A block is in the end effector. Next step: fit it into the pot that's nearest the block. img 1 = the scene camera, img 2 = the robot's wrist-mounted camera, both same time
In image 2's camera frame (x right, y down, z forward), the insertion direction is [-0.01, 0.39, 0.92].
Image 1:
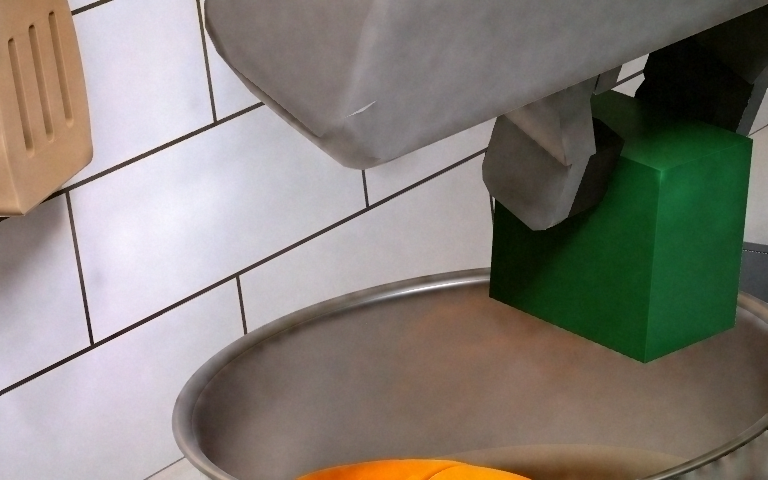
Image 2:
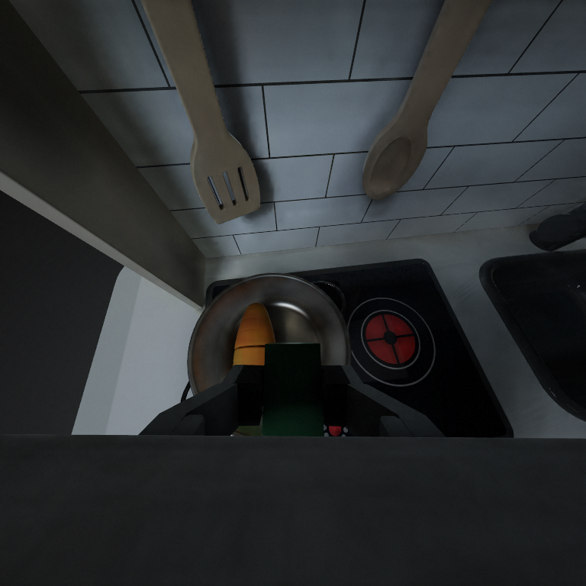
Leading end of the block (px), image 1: [610, 312]
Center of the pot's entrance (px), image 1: [487, 376]
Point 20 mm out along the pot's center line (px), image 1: [476, 278]
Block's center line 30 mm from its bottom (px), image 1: [622, 161]
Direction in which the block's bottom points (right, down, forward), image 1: [-0.04, 0.92, 0.38]
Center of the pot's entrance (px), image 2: [270, 343]
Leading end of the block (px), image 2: [288, 373]
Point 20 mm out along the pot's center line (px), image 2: [266, 339]
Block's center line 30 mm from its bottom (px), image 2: [291, 385]
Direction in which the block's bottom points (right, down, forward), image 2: [-0.09, 0.25, 0.96]
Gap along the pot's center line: 12 mm
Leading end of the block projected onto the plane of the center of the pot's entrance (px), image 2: [288, 373]
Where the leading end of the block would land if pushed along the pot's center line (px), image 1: [616, 373]

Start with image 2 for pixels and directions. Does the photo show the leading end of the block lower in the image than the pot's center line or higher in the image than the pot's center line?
Lower

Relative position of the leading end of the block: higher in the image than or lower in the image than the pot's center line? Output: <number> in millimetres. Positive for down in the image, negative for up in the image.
+21

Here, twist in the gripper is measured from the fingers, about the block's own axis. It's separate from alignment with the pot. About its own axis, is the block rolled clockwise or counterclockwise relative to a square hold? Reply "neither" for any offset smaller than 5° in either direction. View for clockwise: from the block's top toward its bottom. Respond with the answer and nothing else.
neither

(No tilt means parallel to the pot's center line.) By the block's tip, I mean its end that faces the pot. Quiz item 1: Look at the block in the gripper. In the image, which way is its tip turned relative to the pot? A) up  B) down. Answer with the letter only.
A

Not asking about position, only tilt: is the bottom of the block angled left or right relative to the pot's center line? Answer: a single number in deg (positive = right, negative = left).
-5

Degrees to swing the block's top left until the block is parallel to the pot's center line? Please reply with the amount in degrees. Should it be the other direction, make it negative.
+5

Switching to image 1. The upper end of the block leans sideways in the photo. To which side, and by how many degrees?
Right, 9°

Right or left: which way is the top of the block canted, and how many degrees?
Right, 9 degrees

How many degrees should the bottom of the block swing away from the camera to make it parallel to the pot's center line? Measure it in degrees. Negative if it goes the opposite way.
-3

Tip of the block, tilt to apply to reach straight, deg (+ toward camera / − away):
3°
